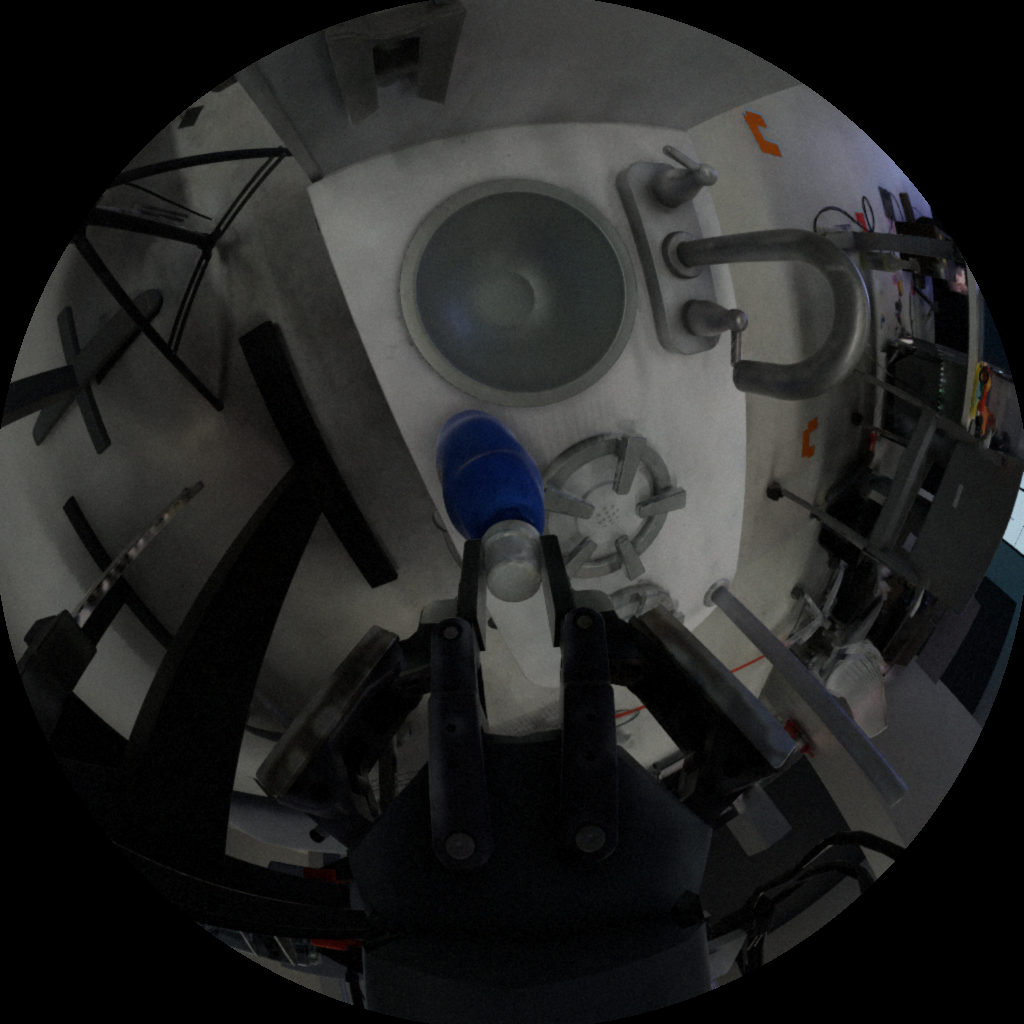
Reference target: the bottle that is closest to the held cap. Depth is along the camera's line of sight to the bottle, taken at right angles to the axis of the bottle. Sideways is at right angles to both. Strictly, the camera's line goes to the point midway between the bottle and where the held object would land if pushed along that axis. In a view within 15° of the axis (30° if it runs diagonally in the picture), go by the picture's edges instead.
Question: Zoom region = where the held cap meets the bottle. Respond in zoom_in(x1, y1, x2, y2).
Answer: zoom_in(450, 480, 580, 610)
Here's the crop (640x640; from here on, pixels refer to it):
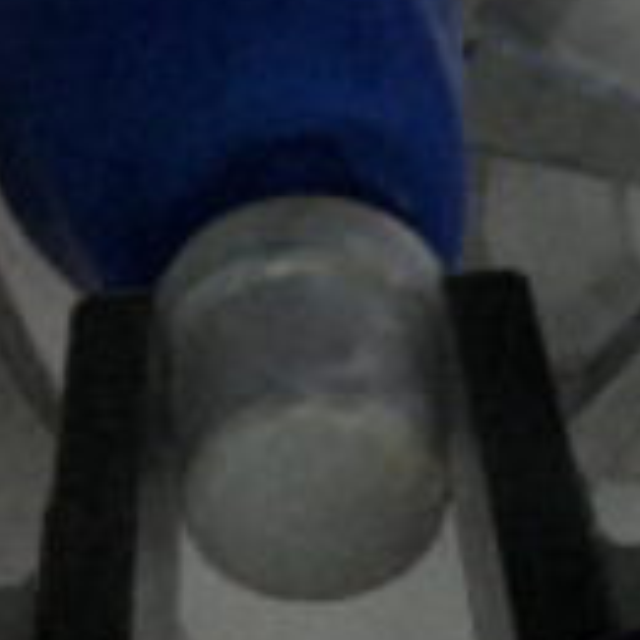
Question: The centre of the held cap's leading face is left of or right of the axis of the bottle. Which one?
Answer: left
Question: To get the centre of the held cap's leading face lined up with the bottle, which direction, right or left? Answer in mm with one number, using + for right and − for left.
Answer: 2.8
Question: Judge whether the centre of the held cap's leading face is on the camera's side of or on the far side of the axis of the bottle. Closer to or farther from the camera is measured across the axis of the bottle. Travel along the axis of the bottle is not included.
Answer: camera's side
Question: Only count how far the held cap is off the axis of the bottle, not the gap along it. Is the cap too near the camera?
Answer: Yes
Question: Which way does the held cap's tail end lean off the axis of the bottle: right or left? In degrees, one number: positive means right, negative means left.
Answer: -11
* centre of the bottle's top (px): (316, 274)
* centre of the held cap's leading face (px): (303, 325)
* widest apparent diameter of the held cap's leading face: 305 px
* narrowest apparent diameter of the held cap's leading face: 252 px
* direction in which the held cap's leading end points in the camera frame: [-0.05, -0.47, 0.88]
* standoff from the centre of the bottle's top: 8.1 mm
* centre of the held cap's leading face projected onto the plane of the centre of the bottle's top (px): (280, 274)
